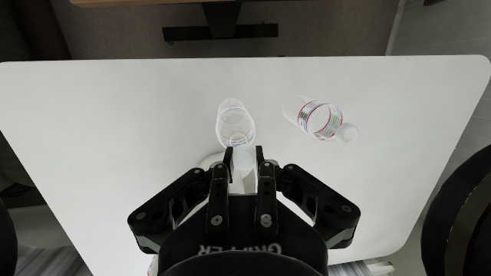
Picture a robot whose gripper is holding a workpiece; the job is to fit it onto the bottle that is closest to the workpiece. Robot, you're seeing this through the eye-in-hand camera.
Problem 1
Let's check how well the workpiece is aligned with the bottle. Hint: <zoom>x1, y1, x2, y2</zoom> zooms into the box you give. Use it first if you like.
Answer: <zoom>190, 100, 290, 200</zoom>
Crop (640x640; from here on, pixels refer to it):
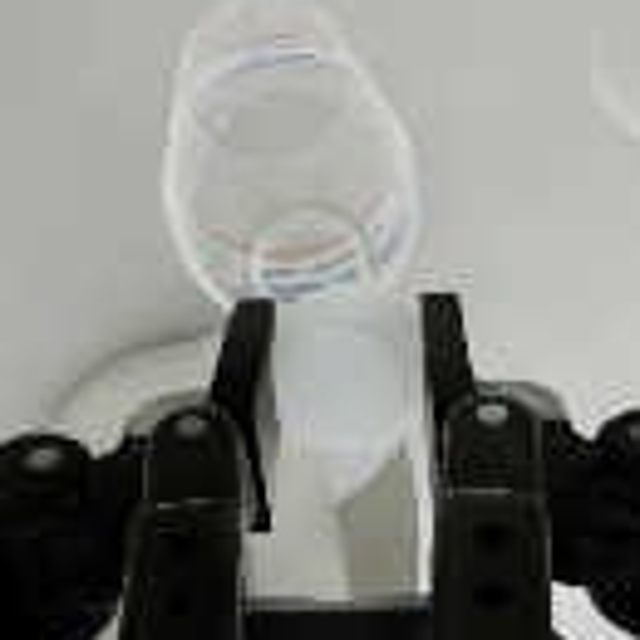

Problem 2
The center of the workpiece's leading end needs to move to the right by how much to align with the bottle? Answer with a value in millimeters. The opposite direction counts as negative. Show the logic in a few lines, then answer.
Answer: Leading end at (348, 353), bottle at (312, 282)
Gap along the axis ≈ 26.9 mm
Pushed straight on, it lands at (332, 290)
Its miss has a component of 16.9 px to the right
Scale that way ≈ 4.99 px/mm
Offset = 16.9 / 4.99 = 3.4 mm
=> -3.4
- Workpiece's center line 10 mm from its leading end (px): (348, 383)
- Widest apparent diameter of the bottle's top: 113 px
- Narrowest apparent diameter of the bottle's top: 100 px
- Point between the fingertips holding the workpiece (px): (348, 344)
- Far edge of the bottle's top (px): (324, 330)
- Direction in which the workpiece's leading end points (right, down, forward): [0.00, -0.42, 0.91]
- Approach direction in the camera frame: [-0.13, -0.37, 0.92]
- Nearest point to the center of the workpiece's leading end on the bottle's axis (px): (326, 343)
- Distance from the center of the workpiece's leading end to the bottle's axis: 4.5 mm
